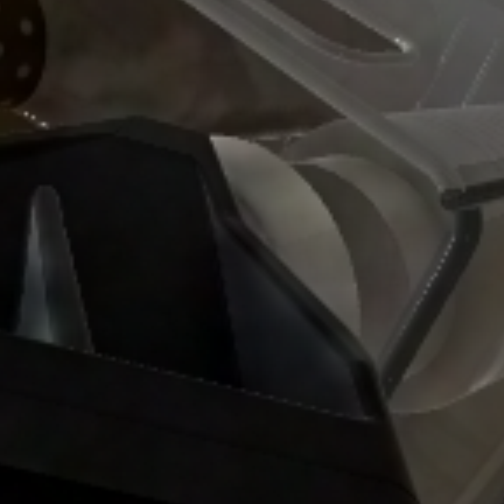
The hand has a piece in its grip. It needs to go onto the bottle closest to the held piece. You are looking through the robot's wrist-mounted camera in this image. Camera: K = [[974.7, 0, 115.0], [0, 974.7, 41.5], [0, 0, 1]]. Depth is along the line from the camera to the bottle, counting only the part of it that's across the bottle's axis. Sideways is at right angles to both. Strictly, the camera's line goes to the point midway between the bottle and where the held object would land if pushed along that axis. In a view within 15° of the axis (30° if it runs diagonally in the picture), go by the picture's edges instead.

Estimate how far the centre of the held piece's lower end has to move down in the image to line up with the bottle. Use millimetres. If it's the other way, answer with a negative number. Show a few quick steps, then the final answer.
Leading end at [232, 280], bottle at [304, 281]
Gap along the axis ≈ 17.1 mm
Pushed straight on, it lands at [298, 263]
Its miss has a component of 18.1 px up in the image
Scale that way ≈ 6.12 px/mm
Offset = 18.1 / 6.12 = 3.0 mm
Answer: 3.0
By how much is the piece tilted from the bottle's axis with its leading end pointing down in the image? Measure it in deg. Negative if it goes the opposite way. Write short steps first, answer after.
Leading end at [232, 280]
10 mm back along its center line: [191, 296]
If it were straight, that would be at [189, 291]
The difference has a component of 4.3 px down in the image
At about 6.85 px/mm, that's 4.3 / 6.85 = 0.6 mm
Its rear end leans asin(0.6 / 10) = 3° that way, so its leading end points up in the image
Answer: -3
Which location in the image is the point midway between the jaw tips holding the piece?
[116, 259]
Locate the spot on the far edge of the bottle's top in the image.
[219, 303]
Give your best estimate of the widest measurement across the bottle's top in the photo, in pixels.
249 px
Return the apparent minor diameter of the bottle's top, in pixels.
187 px
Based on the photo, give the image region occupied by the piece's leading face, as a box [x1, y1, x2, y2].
[128, 135, 362, 430]
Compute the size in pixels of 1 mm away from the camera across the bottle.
4.6
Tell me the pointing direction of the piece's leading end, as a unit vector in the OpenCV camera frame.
[0.71, -0.06, 0.70]
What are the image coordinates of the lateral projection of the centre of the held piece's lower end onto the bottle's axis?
[238, 299]
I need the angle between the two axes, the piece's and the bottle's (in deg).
4 deg
